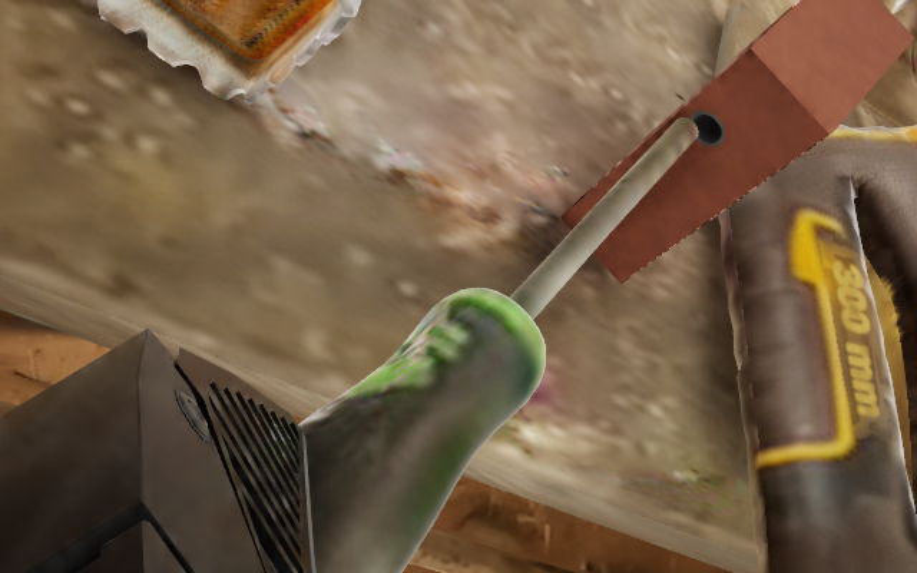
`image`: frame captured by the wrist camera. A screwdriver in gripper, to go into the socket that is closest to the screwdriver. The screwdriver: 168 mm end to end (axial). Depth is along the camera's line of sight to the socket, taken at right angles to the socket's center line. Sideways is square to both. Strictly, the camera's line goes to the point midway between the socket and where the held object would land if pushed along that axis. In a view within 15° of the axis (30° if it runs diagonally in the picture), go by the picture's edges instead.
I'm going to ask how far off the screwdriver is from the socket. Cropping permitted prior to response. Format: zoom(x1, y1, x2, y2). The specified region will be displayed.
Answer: zoom(610, 60, 760, 210)
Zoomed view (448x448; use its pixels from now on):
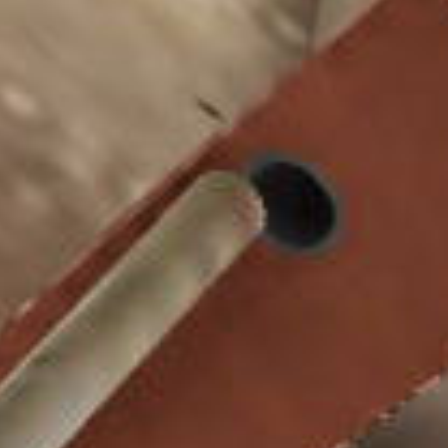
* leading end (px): (232, 201)
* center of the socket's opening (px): (290, 204)
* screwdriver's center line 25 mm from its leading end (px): (51, 382)
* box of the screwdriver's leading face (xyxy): [196, 165, 269, 236]
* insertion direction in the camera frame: [0.61, -0.56, 0.56]
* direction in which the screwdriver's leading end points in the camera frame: [0.60, -0.56, 0.58]
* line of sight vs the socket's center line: 40 deg
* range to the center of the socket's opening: 22.6 cm
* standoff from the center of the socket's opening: 2 mm
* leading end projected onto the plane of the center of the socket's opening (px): (244, 190)

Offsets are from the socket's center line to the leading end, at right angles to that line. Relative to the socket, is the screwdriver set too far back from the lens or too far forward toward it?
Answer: Too far back from the lens, 2 mm.

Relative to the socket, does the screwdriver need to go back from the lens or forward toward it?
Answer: Forward toward the lens, 2 mm.

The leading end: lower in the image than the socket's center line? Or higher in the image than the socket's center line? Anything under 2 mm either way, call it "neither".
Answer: higher
